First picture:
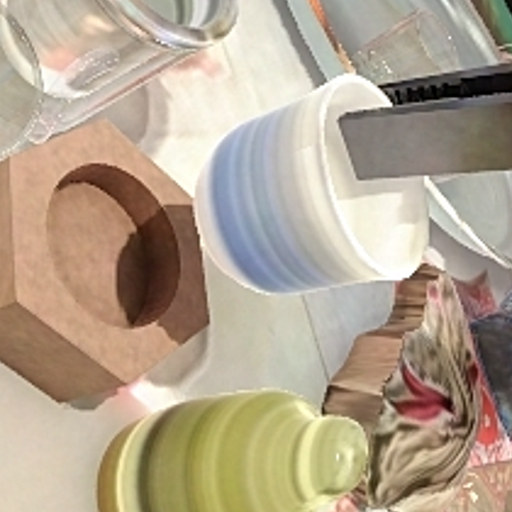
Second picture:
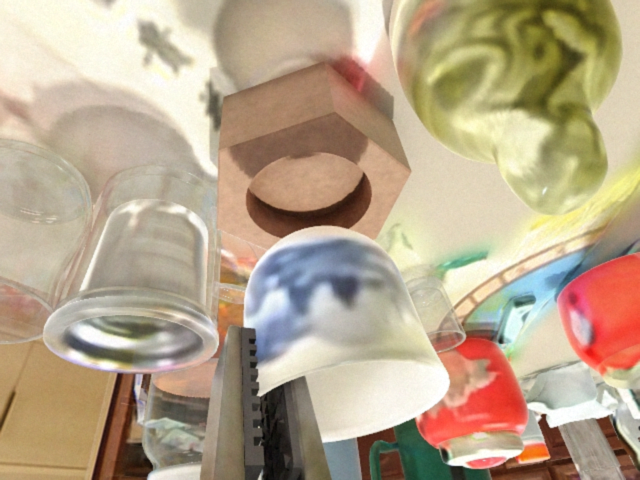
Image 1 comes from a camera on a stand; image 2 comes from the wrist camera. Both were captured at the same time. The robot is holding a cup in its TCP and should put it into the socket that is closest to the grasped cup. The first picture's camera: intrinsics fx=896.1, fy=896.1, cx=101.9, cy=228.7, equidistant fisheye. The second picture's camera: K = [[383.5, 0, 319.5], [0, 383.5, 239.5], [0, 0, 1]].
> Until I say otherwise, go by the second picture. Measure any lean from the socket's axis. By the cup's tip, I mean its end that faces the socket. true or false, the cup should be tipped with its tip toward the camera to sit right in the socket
true
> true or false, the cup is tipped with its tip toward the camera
false
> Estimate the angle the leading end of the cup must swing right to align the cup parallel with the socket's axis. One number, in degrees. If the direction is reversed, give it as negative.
3
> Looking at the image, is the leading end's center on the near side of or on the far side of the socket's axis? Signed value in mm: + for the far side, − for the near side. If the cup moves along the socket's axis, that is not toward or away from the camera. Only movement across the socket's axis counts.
-13.2
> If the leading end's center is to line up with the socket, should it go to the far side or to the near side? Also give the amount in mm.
Far side, 13.2 mm
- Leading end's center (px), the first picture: (232, 219)
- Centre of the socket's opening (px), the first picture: (116, 244)
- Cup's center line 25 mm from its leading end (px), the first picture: (292, 201)
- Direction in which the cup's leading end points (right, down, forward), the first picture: [-0.67, 0.23, 0.70]
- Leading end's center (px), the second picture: (317, 261)
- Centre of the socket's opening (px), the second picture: (309, 202)
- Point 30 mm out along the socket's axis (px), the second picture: (315, 250)
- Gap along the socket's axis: 44.9 mm
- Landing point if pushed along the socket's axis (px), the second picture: (308, 182)
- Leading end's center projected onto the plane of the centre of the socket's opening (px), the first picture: (144, 258)
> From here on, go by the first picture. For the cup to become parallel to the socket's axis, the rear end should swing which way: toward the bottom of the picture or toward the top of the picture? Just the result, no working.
Up
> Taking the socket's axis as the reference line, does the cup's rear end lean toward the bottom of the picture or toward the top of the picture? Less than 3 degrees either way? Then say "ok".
Down
